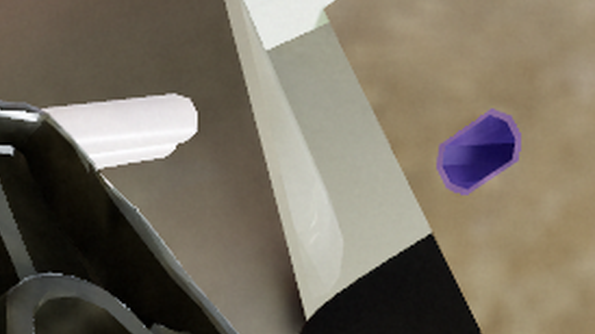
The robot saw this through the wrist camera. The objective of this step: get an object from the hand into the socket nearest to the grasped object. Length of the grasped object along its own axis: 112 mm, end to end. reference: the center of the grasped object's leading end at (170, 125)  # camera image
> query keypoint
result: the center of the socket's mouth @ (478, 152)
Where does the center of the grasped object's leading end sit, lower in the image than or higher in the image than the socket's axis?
higher

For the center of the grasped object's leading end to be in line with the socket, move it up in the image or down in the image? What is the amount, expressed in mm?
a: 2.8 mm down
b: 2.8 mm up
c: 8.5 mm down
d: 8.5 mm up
a

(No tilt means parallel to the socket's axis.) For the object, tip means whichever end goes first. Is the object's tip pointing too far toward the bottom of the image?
No

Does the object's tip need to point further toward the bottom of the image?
Yes

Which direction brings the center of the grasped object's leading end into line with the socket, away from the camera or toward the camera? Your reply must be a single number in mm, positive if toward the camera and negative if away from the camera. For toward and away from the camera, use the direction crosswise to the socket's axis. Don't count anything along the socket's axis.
-1.6

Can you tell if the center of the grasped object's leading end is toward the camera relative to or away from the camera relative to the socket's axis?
toward
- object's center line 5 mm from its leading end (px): (120, 132)
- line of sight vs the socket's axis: 34 degrees

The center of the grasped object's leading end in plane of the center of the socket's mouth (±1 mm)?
no
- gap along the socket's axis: 37.4 mm
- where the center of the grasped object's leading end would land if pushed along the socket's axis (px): (494, 115)
